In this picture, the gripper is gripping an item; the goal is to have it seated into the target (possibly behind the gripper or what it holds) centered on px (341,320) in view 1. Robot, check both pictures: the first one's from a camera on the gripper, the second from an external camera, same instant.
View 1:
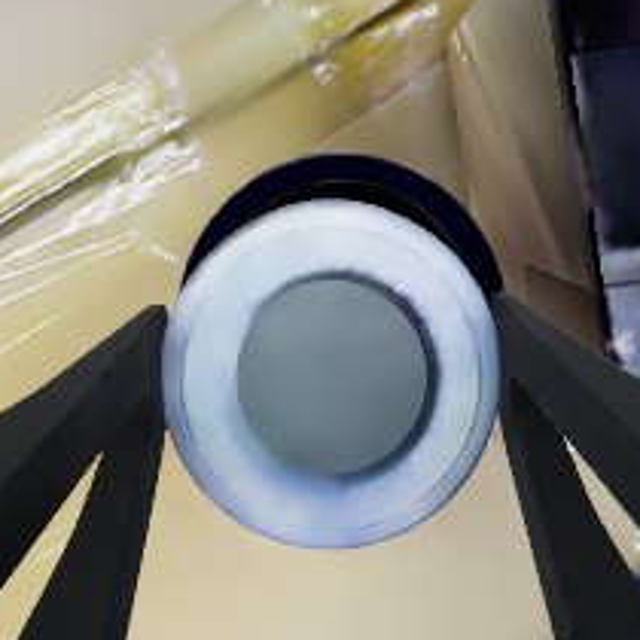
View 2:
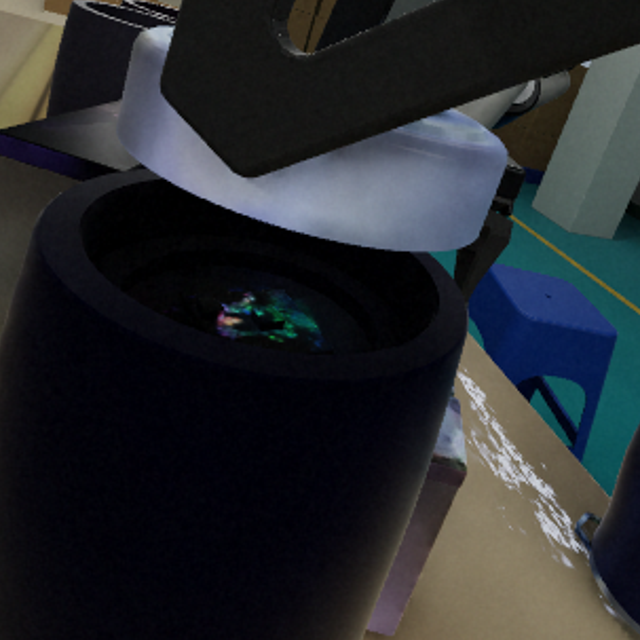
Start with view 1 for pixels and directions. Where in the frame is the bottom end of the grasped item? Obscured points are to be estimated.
(330, 353)

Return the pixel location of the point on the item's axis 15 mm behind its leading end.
(331, 377)

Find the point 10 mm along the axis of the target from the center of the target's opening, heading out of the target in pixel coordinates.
(342, 331)

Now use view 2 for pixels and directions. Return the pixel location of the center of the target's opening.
(275, 247)

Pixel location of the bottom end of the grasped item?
(311, 168)

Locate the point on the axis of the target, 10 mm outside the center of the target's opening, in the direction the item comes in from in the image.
(290, 197)

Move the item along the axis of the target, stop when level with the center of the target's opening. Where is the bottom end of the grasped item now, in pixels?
(285, 257)

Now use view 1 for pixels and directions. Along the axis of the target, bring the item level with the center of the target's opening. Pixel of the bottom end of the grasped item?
(331, 332)

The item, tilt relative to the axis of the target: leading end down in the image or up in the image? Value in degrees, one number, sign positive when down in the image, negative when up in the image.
-0.1

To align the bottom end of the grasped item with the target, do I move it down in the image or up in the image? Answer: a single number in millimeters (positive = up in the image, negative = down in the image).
2.7

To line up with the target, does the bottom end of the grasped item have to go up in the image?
Yes
